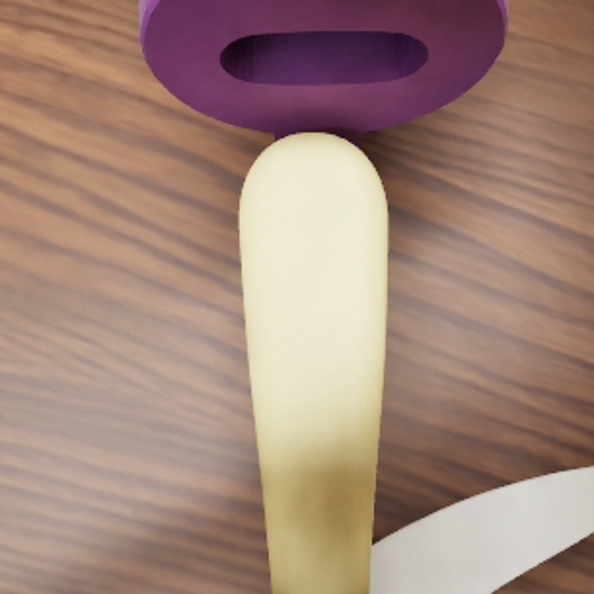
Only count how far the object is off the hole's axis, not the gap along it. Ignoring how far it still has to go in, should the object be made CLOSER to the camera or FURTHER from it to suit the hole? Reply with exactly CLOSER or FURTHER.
CLOSER

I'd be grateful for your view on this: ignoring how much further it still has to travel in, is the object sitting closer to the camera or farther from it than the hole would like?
farther

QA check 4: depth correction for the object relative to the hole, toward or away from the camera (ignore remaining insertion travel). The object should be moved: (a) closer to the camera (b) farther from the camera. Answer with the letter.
a

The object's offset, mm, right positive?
-2.2 mm

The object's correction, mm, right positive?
2.2 mm

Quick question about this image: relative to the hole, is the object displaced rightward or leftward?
It's displaced leftward.

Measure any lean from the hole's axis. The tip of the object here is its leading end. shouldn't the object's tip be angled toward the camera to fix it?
yes

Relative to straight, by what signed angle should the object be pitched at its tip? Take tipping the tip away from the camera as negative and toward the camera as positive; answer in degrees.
+3°
